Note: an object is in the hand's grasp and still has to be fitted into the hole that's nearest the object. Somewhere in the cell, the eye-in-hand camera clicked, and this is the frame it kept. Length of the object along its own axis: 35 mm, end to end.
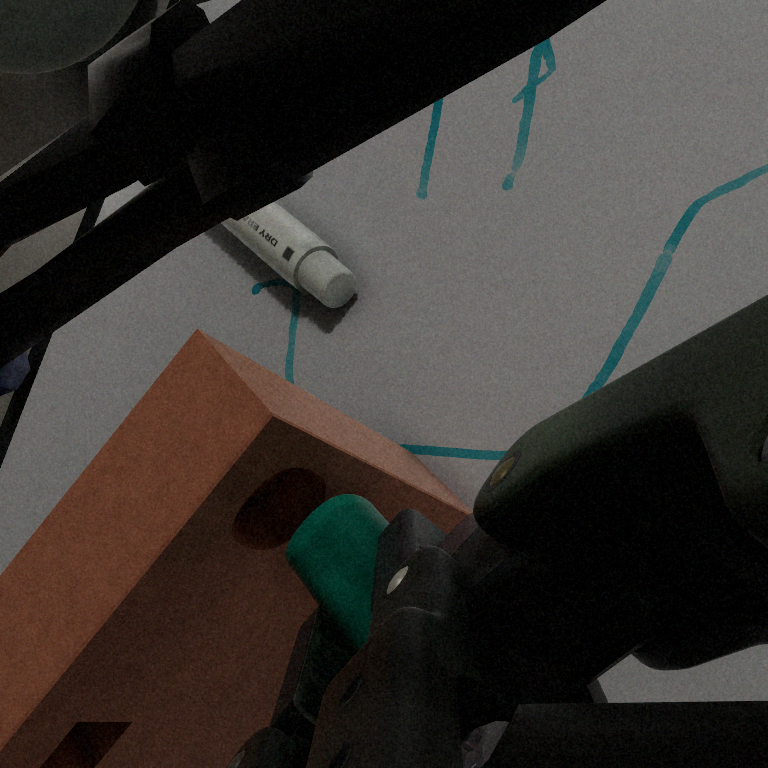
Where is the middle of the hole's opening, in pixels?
(280, 509)

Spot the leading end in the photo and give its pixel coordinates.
(330, 533)

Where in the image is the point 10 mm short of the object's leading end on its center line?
(360, 569)

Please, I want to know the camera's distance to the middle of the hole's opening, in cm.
14.9 cm

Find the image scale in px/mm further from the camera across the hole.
3.1

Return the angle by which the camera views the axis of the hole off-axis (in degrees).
54 degrees

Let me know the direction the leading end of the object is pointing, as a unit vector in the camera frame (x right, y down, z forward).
[-0.57, -0.53, 0.63]

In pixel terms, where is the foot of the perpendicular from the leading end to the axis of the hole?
(304, 540)

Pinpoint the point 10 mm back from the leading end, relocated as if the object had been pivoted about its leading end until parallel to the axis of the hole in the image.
(360, 569)

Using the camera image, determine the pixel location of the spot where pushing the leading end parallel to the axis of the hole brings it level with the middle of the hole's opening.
(306, 503)

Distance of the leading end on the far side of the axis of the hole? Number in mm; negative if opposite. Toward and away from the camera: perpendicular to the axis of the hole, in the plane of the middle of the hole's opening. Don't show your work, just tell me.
3.8

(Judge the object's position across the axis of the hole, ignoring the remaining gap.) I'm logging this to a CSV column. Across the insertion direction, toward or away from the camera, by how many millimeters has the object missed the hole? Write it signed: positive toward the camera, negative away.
-3.8
